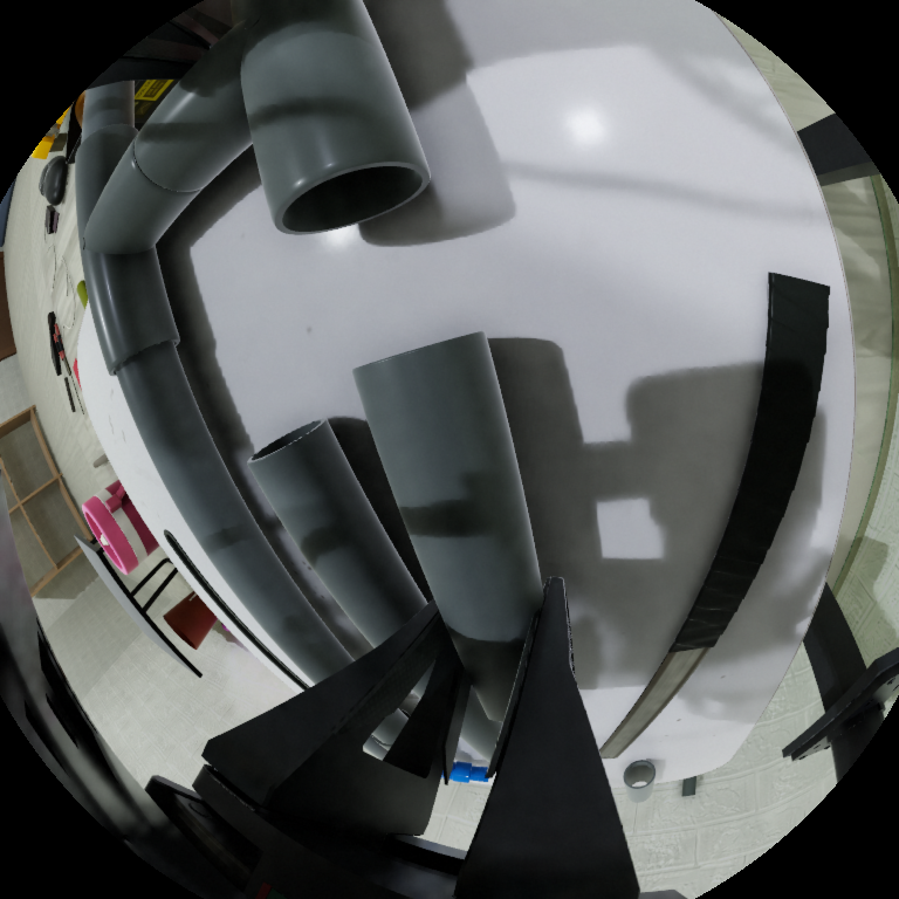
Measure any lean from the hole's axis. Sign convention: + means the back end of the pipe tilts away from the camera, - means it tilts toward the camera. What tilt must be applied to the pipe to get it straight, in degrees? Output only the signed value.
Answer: +5

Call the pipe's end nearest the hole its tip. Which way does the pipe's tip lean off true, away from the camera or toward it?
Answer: Away

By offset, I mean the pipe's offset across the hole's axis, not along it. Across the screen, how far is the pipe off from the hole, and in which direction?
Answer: 3.2 mm to the right

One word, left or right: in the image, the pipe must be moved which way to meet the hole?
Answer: left

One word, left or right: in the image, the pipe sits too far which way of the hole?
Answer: right

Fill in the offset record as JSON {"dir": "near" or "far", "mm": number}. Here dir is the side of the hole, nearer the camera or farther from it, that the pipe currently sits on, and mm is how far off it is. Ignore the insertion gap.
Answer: {"dir": "near", "mm": 2.9}

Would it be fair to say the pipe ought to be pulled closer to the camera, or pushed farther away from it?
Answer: pushed

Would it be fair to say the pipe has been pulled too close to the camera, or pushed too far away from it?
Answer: pulled
